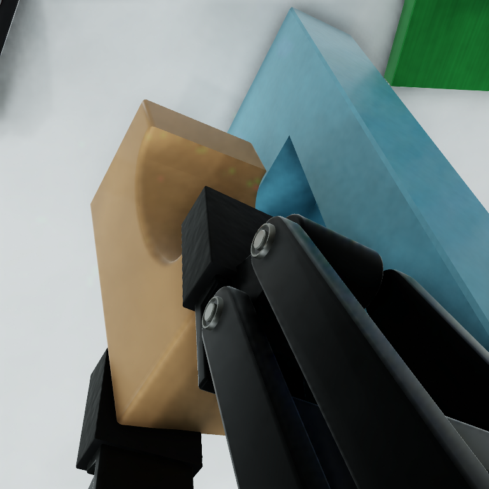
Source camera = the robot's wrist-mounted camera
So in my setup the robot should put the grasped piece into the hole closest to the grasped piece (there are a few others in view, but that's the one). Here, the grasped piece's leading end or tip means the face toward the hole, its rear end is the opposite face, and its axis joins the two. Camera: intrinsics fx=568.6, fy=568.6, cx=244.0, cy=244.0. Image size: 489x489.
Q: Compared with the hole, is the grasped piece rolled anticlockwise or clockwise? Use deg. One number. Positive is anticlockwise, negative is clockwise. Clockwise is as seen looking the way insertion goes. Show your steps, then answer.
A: Across its leading end, its midline runs from (222, 319) to (295, 220)
Matched to the hole, that would run from (222, 317) to (296, 222)
So it's rolled about 2° anticlockwise
Final answer: 2
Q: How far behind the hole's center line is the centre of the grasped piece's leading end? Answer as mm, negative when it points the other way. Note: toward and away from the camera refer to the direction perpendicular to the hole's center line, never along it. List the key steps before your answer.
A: Leading end at (257, 273), hole at (283, 259)
Gap along the axis ≈ 6.9 mm
Pushed straight in, it lands at (285, 280)
Its miss has a component of 7.9 px toward the viewer
Scale that way ≈ 2.1 px/mm
Offset = 7.9 / 2.1 = 3.8 mm
Final answer: -3.8
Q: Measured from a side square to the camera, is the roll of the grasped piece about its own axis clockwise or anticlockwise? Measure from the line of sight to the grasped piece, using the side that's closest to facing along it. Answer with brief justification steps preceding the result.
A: Across its leading end, its midline runs from (222, 319) to (295, 220)
Square to the camera, that would run from (238, 341) to (275, 205)
So it's rolled about 35° clockwise
Final answer: clockwise
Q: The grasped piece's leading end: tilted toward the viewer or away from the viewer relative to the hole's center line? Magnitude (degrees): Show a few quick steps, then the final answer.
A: If it were straight, the grasped piece would be seen about 66° from end-on
It's seen about 57° from end-on
Its rear end leans 66 - 57 = 9° toward the viewer, so its leading end points away from the viewer
Final answer: away, 9 degrees
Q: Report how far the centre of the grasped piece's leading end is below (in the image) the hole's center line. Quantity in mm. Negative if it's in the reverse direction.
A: 4.4
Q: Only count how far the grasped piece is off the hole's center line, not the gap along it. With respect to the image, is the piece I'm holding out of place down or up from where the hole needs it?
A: down
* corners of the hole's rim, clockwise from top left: (289, 135), (361, 313), (276, 416), (236, 226)
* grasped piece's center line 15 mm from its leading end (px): (195, 256)
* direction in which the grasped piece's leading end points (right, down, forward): [0.82, 0.24, 0.52]
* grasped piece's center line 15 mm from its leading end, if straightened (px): (190, 255)
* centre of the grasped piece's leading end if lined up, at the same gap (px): (255, 251)
